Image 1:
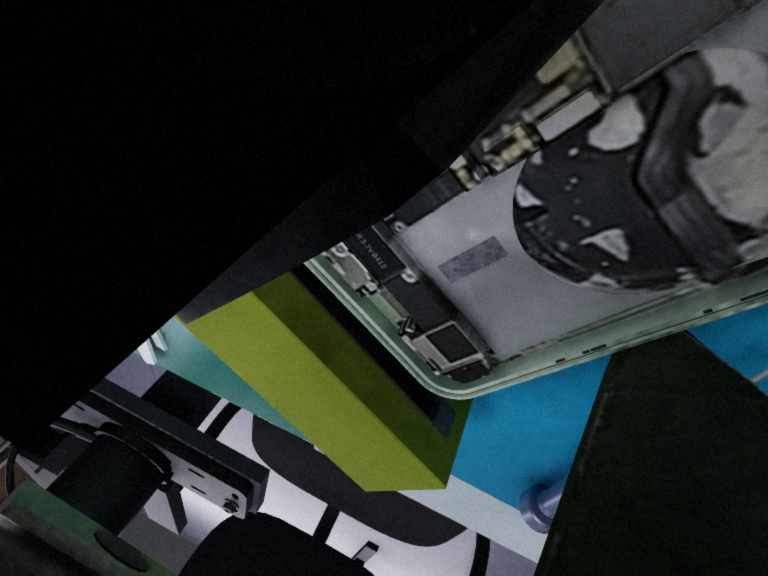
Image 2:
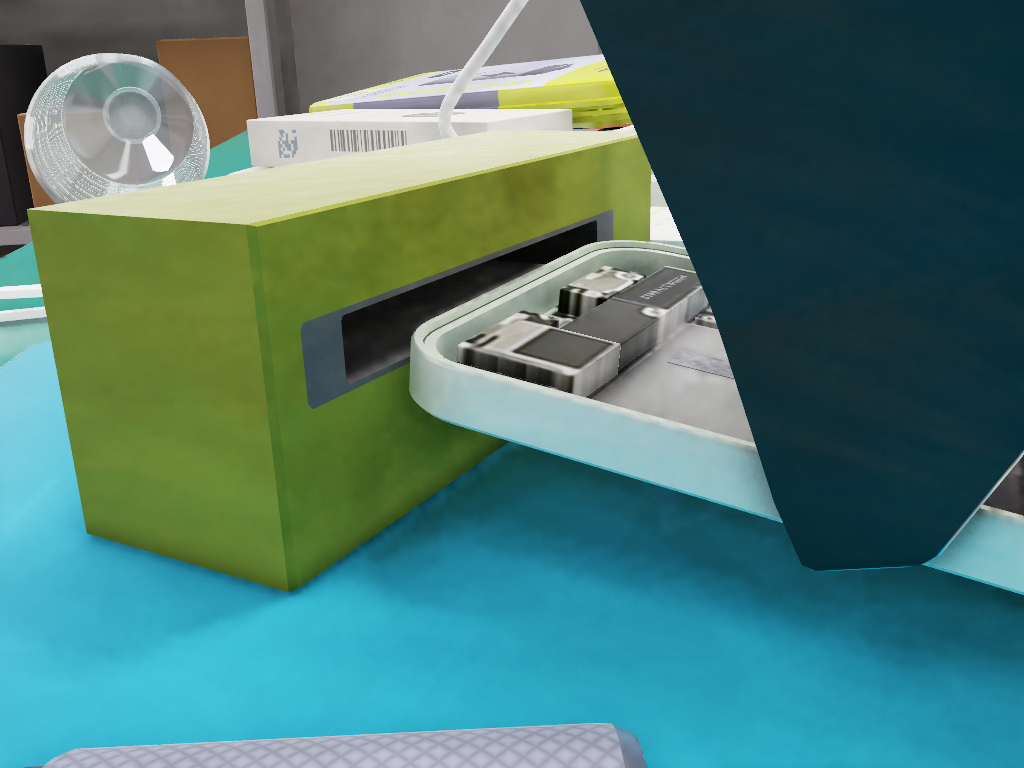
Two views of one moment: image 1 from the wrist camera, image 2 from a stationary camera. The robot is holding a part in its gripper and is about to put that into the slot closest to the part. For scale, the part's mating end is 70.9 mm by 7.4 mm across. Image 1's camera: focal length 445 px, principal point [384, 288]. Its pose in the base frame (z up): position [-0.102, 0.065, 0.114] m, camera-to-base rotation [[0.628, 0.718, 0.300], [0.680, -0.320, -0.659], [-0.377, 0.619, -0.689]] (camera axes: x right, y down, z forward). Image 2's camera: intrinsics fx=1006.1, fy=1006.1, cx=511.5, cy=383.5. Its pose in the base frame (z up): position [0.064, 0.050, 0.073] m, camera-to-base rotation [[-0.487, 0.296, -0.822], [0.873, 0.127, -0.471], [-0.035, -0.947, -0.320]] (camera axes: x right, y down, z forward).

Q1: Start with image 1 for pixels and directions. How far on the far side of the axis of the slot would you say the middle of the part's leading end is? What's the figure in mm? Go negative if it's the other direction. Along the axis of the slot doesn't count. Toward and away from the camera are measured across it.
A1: 1.4

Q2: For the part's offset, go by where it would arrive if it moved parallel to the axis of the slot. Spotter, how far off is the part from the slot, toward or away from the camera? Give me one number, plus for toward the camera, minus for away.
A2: -1.4 mm

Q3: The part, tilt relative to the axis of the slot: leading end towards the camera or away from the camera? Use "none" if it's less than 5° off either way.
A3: towards

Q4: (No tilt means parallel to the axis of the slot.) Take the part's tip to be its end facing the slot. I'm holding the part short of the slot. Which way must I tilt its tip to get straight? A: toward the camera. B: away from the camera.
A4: B

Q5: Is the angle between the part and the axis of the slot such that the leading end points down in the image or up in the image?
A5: down

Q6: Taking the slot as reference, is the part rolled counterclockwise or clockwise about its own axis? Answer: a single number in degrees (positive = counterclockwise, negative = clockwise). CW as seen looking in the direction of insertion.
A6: 1

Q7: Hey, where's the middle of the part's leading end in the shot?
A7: [367, 317]

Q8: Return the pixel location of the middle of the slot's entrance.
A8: [361, 327]

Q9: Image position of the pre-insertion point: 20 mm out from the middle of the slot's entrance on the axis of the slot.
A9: [413, 306]

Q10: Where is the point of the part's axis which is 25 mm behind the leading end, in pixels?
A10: [438, 280]

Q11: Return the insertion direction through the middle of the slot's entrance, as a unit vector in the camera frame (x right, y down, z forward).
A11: [-0.68, 0.32, 0.66]

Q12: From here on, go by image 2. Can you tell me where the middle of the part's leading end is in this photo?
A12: [512, 300]

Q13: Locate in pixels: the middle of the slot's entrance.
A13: [495, 286]

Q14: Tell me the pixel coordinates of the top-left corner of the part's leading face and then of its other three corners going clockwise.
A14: [401, 329], [595, 238], [591, 280], [400, 385]

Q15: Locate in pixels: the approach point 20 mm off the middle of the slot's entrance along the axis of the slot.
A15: [620, 298]

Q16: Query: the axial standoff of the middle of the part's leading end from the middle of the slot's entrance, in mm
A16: 2.2

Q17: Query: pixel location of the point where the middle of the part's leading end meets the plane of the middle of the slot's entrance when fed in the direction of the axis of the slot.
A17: [499, 299]

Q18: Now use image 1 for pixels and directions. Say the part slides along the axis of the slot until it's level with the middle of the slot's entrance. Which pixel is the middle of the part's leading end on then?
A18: [361, 320]

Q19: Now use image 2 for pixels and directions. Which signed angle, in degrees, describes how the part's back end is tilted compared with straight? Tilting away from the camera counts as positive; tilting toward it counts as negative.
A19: +3°

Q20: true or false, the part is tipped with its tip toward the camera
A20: true

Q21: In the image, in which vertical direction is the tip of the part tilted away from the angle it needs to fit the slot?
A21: Up

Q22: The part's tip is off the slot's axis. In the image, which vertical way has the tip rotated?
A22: Up
